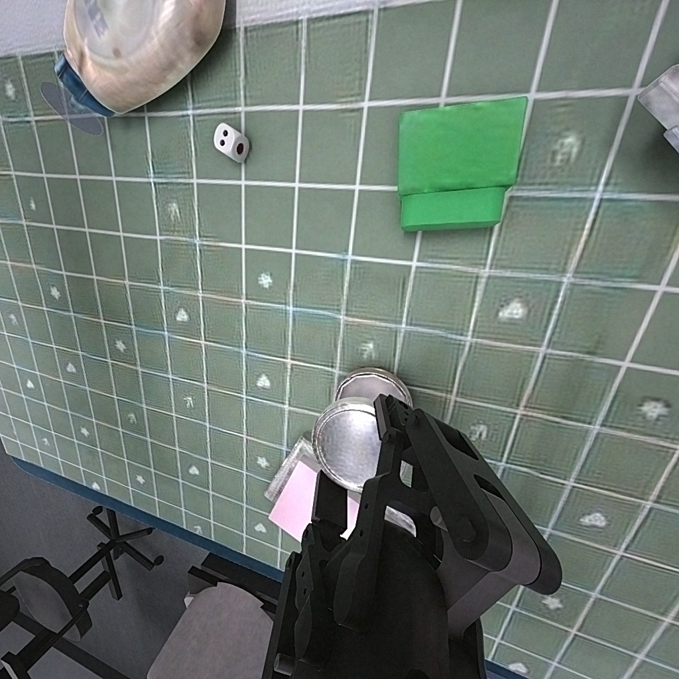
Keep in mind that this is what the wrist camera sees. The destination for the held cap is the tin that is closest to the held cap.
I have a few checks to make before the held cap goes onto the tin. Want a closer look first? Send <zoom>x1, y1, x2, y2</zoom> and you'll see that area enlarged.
<zoom>270, 320, 460, 510</zoom>
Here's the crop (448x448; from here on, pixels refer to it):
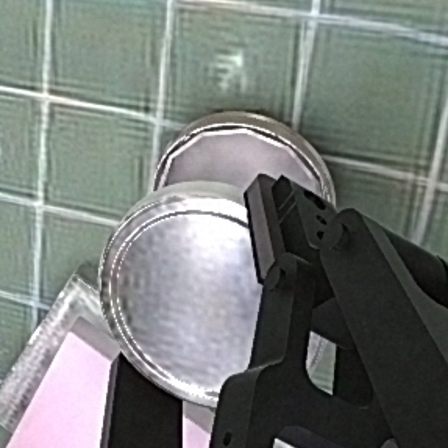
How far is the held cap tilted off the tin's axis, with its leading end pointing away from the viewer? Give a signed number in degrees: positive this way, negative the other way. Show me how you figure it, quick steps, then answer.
If it were straight, the held cap would be seen about 38° from end-on
It's seen about 34° from end-on
Its rear end leans 38 - 34 = 4° toward the viewer, so its leading end points away from the viewer
=> 4
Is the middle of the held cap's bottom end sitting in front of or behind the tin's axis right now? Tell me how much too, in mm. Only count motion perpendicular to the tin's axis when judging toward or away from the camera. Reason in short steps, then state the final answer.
Leading end at (213,288), tin at (237,208)
Gap along the axis ≈ 39.5 mm
Pushed straight on, it lands at (236,218)
Its miss has a component of 9.9 px away from the viewer
Scale that way ≈ 2.47 px/mm
Offset = 9.9 / 2.47 = 4.0 mm
=> 4.0 mm behind
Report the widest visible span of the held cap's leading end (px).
235
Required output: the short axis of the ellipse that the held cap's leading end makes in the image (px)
196
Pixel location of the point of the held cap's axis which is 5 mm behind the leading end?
(209,297)
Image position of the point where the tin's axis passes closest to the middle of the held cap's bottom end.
(215,276)
